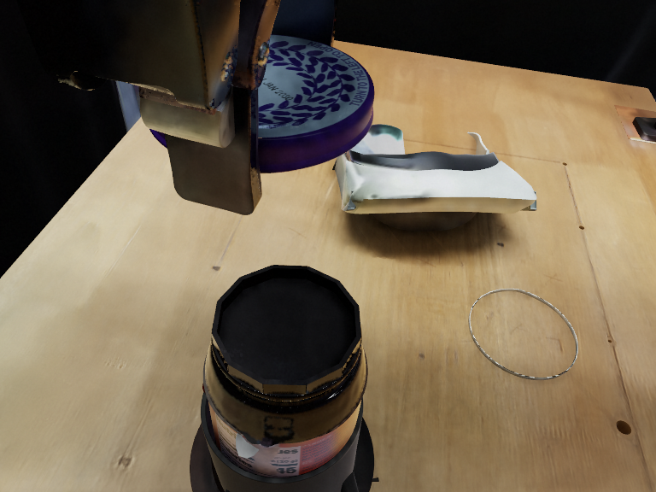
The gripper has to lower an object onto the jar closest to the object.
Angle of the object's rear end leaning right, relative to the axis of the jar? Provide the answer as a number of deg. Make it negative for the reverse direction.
-1
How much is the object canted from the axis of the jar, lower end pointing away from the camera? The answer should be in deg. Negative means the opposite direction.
-1
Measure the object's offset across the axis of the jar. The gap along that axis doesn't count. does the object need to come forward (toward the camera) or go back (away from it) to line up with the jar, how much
forward, 15 mm
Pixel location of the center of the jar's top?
(287, 318)
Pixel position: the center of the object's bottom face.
(262, 107)
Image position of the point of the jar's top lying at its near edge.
(288, 386)
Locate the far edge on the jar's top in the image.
(286, 263)
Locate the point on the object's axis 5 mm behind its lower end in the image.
(261, 92)
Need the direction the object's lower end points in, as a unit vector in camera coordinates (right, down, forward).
[-0.05, 0.71, 0.70]
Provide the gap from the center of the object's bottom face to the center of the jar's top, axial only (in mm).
85 mm
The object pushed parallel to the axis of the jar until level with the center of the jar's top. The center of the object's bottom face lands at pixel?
(266, 289)
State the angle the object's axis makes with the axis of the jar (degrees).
2°
